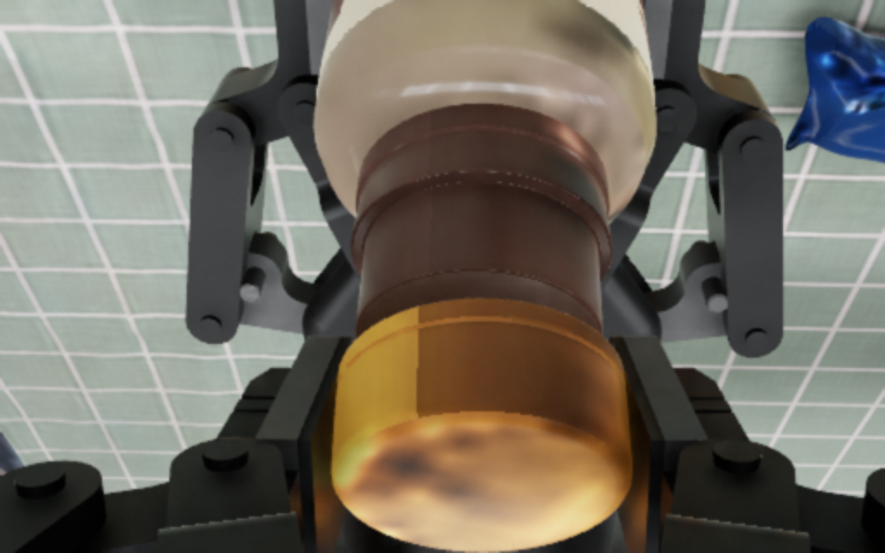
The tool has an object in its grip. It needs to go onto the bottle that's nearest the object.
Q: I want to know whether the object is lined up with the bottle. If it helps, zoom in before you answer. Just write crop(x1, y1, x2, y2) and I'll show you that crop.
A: crop(250, 123, 680, 553)
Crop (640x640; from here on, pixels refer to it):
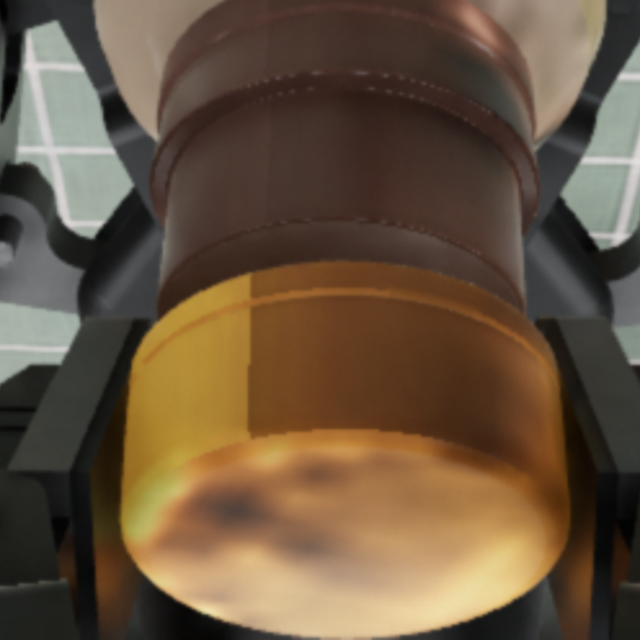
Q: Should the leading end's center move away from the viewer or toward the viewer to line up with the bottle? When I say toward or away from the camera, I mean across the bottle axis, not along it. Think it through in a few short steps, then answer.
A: Leading end at (343, 390), bottle at (339, 329)
Gap along the axis ≈ 4.7 mm
Pushed straight on, it lands at (343, 347)
Its miss has a component of 18.1 px away from the viewer
Scale that way ≈ 5.7 px/mm
Offset = 18.1 / 5.7 = 3.2 mm
Answer: toward
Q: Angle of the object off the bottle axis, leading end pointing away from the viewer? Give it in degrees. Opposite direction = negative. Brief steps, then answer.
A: Leading end at (343, 390)
10 mm back along its center line: (343, 484)
If it were straight, that would be at (341, 486)
The difference has a component of 2.5 px toward the viewer
At about 5.15 px/mm, that's 2.5 / 5.15 = 0.5 mm
Its back end leans asin(0.5 / 10) = 3° that way, so its leading end points away from the viewer
Answer: 3
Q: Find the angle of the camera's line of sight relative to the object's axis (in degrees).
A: 57°
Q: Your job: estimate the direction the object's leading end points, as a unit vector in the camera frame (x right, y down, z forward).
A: [0.02, -0.77, 0.63]
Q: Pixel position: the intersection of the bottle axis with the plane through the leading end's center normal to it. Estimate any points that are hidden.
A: (339, 372)
